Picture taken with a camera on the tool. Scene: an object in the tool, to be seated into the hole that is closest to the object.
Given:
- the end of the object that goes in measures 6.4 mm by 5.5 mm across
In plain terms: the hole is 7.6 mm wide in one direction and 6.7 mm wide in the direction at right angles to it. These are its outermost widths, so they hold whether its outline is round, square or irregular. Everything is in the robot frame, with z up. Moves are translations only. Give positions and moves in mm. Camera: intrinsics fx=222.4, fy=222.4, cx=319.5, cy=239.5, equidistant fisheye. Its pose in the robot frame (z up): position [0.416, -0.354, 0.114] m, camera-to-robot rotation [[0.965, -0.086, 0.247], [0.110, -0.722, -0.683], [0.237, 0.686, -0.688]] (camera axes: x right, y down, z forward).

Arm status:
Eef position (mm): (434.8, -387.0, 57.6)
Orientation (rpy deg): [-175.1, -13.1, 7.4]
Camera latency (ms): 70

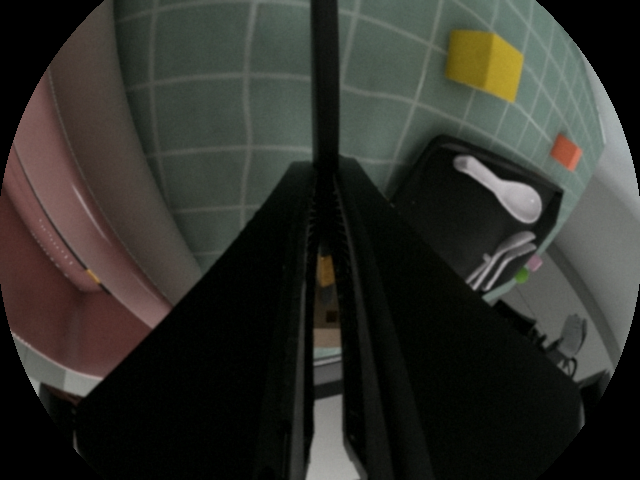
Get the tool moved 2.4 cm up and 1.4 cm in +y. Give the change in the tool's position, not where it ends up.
(0.0, 14.0, 24.0)

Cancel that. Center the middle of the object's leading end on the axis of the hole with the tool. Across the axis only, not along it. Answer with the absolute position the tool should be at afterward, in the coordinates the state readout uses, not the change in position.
(438.4, -386.6, 58.8)
